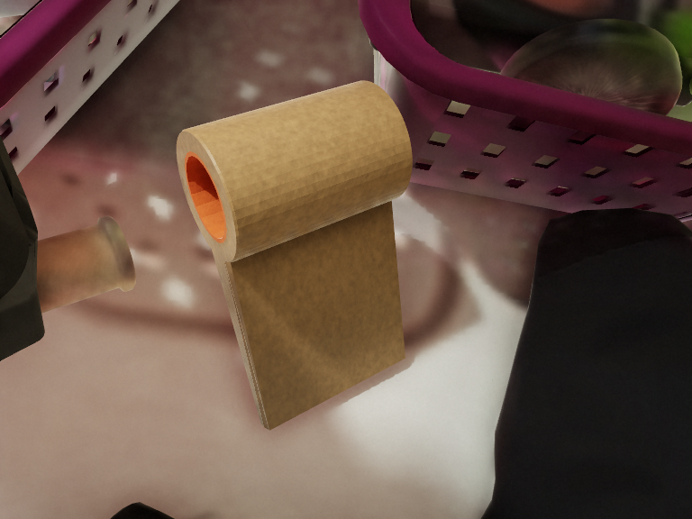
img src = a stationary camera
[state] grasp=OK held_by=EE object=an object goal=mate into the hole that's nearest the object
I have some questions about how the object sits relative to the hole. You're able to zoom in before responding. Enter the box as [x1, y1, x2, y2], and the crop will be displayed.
[0, 70, 280, 350]
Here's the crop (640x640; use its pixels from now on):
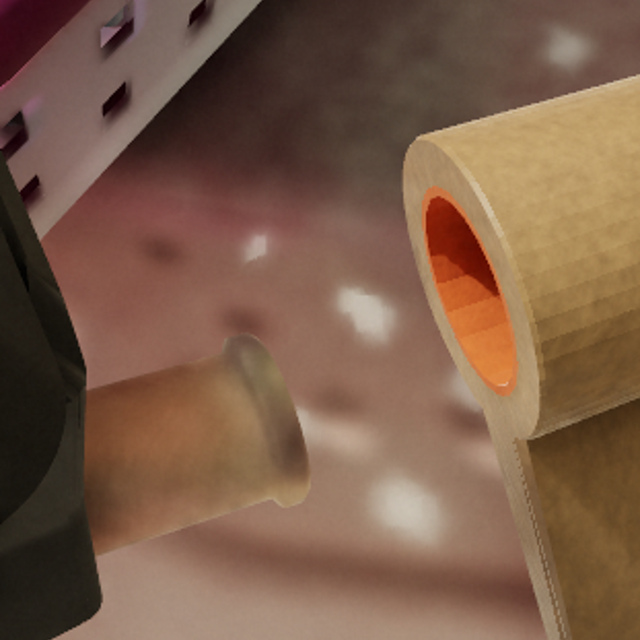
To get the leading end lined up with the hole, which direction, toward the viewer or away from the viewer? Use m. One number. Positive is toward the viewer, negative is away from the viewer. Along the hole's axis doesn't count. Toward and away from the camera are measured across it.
0.000
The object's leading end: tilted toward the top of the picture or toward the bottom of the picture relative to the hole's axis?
down
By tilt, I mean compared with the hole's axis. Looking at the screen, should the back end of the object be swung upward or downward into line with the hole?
downward
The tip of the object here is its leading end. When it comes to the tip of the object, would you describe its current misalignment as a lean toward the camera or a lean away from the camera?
Away
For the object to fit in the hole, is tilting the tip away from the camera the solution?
No
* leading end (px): [279, 416]
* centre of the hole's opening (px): [468, 293]
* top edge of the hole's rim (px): [432, 197]
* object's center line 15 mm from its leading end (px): [127, 461]
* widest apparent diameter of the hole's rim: 200 px
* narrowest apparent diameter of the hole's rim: 56 px
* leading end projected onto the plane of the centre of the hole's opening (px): [487, 342]
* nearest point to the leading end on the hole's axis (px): [257, 363]
